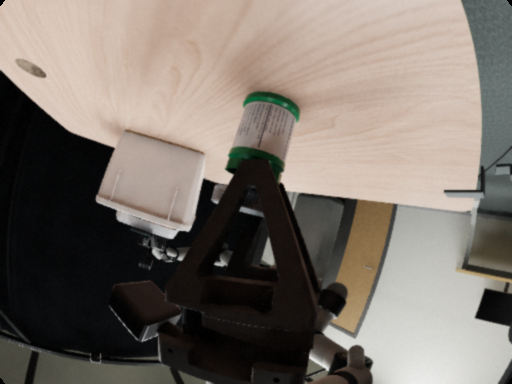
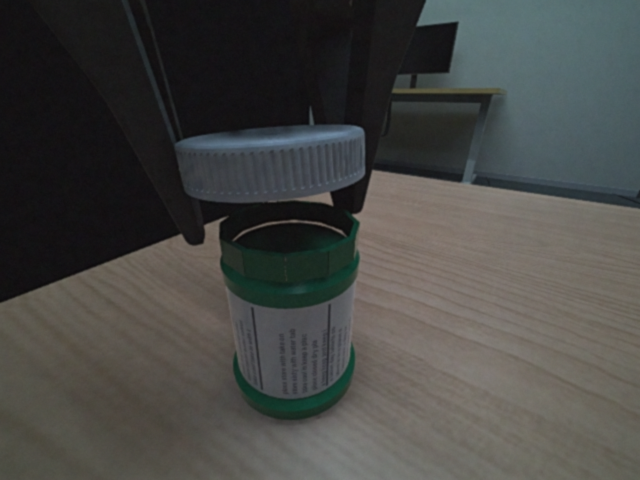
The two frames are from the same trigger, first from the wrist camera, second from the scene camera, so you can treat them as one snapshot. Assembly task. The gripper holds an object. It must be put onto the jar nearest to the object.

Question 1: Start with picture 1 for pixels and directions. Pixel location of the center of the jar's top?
(252, 177)
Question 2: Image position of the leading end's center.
(247, 195)
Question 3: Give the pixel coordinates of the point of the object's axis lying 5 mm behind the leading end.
(245, 203)
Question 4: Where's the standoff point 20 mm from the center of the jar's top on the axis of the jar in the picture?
(243, 208)
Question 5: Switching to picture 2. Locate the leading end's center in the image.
(277, 174)
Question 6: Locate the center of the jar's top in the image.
(290, 222)
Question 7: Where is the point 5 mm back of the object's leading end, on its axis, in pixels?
(274, 153)
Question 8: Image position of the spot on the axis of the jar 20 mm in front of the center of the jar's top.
(287, 139)
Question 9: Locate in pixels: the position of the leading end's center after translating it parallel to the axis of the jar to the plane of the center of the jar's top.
(280, 221)
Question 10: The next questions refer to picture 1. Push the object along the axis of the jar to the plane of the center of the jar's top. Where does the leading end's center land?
(253, 176)
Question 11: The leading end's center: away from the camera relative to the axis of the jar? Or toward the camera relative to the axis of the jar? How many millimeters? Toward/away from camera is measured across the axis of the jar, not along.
3 mm toward
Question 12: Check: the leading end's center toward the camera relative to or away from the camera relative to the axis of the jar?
Toward
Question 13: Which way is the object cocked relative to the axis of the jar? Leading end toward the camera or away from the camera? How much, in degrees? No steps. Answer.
4.2° away
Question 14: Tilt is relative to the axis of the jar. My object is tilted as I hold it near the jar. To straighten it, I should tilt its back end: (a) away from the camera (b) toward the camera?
a
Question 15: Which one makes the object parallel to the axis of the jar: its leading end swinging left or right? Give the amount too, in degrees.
0.6° right
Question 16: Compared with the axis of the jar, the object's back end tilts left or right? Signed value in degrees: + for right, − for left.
+0.6
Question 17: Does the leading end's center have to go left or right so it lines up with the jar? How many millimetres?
1 mm left
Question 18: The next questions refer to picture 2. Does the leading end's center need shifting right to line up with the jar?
Yes
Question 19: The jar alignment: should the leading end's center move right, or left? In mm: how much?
3 mm right
